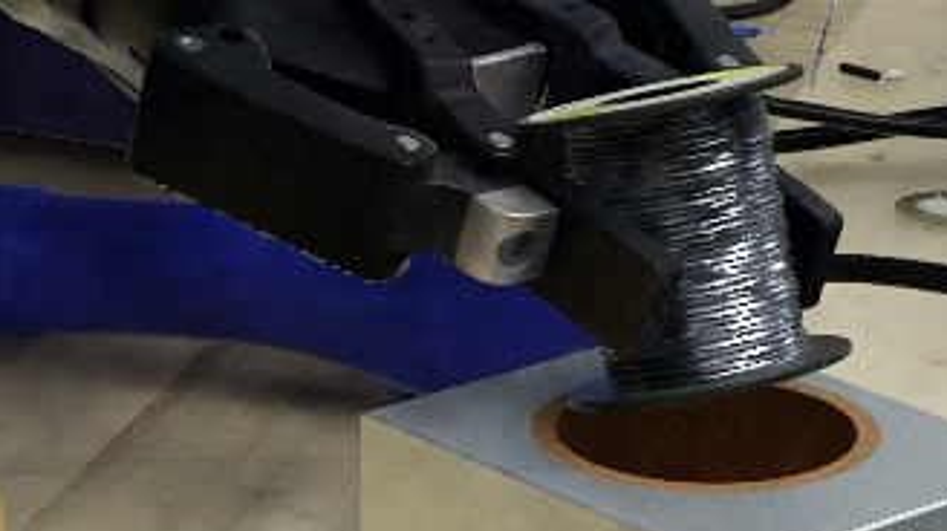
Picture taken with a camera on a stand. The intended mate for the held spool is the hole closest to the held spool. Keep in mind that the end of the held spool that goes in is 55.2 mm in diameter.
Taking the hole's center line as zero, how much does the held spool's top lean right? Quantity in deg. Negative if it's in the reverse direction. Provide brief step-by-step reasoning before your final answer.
Lower end at x=710, y=378
50 mm back along its center line: x=660, y=119
If it were straight, that would be at x=718, y=124
The difference has a component of 58.3 px left
At about 5.35 px/mm, that's 58.3 / 5.35 = 10.9 mm
Its top leans asin(10.9 / 50) = 13° that way, so its lower end points right
Answer: -13
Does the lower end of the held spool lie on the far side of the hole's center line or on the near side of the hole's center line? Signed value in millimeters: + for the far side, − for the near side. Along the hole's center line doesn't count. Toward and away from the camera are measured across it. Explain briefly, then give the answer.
Lower end at x=710, y=378, hole at x=706, y=429
Gap along the axis ≈ 10.7 mm
Pushed straight in, it lands at x=708, y=430
Its miss has a component of 1.1 px to the near side
Scale that way ≈ 1.82 px/mm
Offset = 1.1 / 1.82 = 0.6 mm
Answer: -0.6
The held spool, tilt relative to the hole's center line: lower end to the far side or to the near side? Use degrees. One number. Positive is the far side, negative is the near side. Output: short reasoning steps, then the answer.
If it were straight, the held spool would be seen about 70° from end-on
It's seen about 82° from end-on
Its top leans 82 - 70 = 12° to the far side, so its lower end points to the near side
Answer: -12
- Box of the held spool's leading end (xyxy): [568, 344, 853, 412]
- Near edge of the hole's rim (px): x=704, y=483
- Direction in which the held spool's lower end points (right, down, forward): [0.20, 0.97, 0.16]
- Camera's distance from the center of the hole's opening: 78.9 cm
